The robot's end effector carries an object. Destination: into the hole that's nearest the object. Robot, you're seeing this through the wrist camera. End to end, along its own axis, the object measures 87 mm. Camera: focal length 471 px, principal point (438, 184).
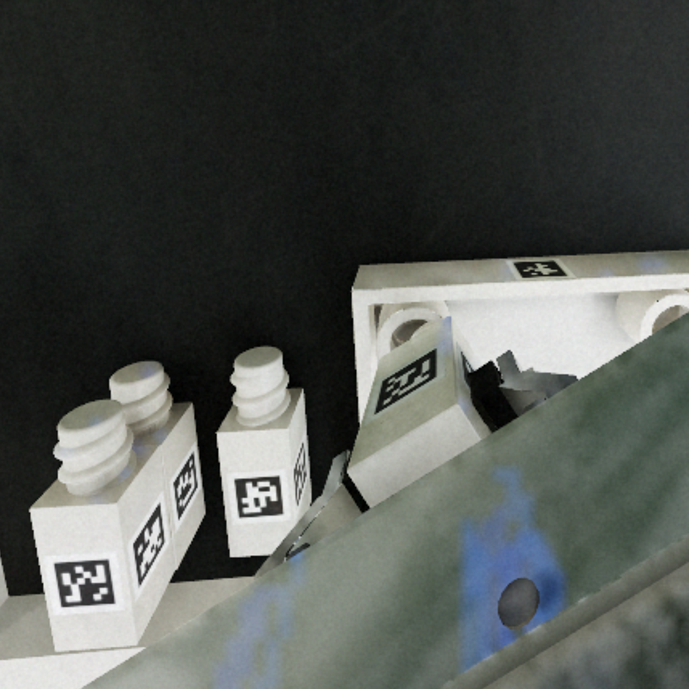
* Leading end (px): (436, 343)
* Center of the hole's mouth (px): (418, 345)
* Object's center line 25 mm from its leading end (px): (436, 370)
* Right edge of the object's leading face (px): (461, 341)
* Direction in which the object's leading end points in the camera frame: [0.00, -0.05, 1.00]
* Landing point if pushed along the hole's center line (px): (436, 340)
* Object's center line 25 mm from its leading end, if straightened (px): (440, 378)

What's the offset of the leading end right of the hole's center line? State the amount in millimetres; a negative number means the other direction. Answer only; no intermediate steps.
7.8

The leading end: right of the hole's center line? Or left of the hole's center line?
Right

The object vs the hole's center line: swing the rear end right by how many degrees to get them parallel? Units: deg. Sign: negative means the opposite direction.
3

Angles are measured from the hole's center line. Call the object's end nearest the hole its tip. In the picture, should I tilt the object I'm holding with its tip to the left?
Yes

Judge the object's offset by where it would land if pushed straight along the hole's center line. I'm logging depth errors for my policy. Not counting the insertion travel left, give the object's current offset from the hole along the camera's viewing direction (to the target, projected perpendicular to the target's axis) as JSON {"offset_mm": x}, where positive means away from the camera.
{"offset_mm": -1.3}

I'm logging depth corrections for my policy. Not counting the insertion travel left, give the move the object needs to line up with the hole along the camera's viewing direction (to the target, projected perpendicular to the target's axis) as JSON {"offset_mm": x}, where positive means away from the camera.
{"offset_mm": 1.3}

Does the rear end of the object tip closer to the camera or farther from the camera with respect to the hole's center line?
Closer

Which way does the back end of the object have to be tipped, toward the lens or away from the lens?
Away from the lens
